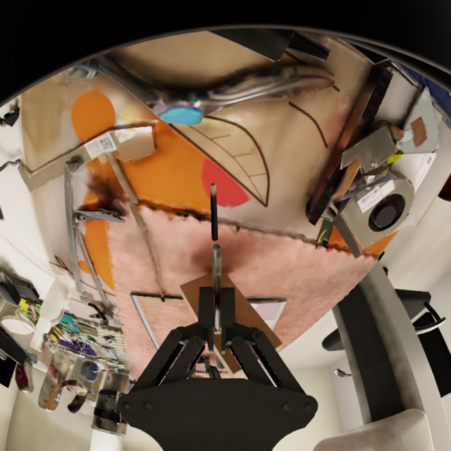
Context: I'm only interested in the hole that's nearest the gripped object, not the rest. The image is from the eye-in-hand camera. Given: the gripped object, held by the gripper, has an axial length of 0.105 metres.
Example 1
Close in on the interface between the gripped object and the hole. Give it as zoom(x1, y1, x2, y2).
zoom(160, 300, 260, 400)
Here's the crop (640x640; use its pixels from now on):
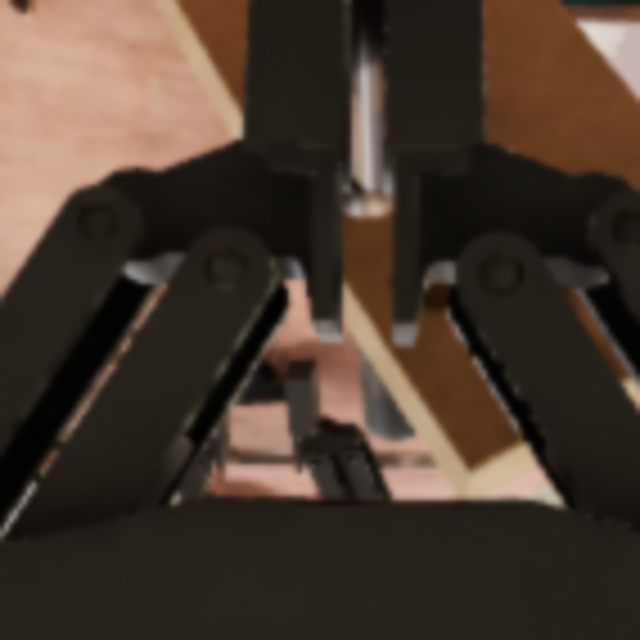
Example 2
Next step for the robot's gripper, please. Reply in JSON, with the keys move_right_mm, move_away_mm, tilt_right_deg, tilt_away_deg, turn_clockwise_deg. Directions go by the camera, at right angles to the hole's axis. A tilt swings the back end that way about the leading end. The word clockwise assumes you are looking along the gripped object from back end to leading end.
{"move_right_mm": 7.7, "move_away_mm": 3.0, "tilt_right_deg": 0, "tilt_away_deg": -2, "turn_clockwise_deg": 0}
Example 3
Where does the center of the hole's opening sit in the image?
(436, 263)
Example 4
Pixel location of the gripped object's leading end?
(369, 185)
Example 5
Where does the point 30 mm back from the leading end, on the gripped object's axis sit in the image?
(363, 33)
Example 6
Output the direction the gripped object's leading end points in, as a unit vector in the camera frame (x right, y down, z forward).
[-0.01, 0.81, 0.59]
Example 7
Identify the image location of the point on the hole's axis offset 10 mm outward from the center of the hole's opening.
(437, 231)
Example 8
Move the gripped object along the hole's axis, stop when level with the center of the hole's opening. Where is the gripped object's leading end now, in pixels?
(373, 285)
